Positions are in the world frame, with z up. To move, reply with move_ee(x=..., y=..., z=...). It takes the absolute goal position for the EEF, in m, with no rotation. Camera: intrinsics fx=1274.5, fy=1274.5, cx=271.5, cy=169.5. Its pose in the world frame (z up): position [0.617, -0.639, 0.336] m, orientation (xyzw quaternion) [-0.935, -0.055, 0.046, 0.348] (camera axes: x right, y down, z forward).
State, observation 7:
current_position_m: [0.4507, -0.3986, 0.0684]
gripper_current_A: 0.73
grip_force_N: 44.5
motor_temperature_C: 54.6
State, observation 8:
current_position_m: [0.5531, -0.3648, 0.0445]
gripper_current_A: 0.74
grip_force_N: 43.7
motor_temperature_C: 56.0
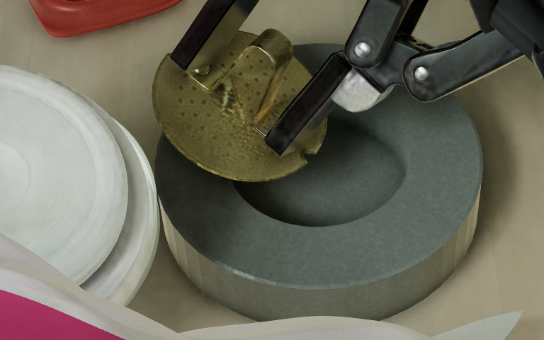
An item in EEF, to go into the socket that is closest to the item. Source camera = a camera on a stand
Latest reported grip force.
43.7 N
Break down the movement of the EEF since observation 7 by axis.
[0.1024, 0.0338, -0.0239]
